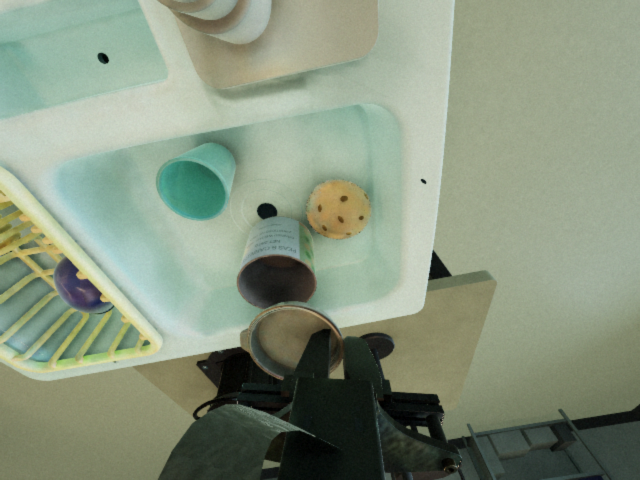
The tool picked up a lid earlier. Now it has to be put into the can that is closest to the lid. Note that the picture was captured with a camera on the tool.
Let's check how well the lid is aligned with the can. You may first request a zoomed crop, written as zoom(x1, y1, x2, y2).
zoom(220, 200, 440, 420)
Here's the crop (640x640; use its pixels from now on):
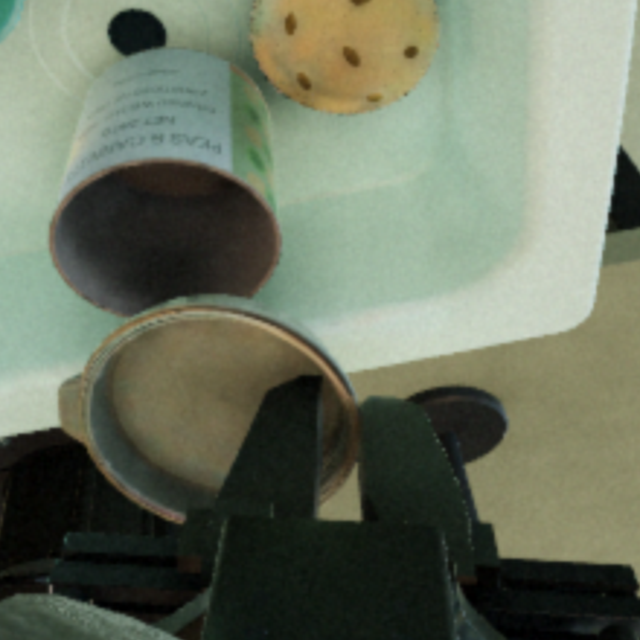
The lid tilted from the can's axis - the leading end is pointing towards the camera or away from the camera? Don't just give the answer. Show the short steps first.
Leading end at (223, 398)
10 mm back along its center line: (216, 429)
If it were straight, that would be at (224, 437)
The difference has a component of 6.0 px towards the camera
At about 2.54 px/mm, that's 6.0 / 2.54 = 2.4 mm
Its back end leans asin(2.4 / 10) = 14° that way, so its leading end points away from the camera
=> away
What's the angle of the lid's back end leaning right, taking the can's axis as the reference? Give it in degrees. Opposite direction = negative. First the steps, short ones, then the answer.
Leading end at (223, 398)
10 mm back along its center line: (216, 429)
If it were straight, that would be at (224, 437)
The difference has a component of 8.2 px left
At about 4.46 px/mm, that's 8.2 / 4.46 = 1.8 mm
Its back end leans asin(1.8 / 10) = 10° that way, so its leading end points right
=> -10
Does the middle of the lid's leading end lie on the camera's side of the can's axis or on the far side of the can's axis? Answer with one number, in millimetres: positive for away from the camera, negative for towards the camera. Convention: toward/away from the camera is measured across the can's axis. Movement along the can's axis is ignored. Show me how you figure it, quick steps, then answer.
Leading end at (223, 398), can at (167, 248)
Gap along the axis ≈ 40.9 mm
Pushed straight in, it lands at (223, 269)
Its miss has a component of 20.1 px away from the camera
Scale that way ≈ 2.54 px/mm
Offset = 20.1 / 2.54 = 7.9 mm
=> 7.9
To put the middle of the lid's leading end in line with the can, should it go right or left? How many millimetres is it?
left, 15.5 mm
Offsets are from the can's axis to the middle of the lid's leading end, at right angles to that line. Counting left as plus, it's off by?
-15.5 mm
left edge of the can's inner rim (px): (54, 246)
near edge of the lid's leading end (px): (235, 294)
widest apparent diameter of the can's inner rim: 221 px
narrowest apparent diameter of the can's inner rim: 155 px
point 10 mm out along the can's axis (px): (165, 275)
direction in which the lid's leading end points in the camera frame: [0.08, -0.36, 0.93]
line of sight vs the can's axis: 45 degrees
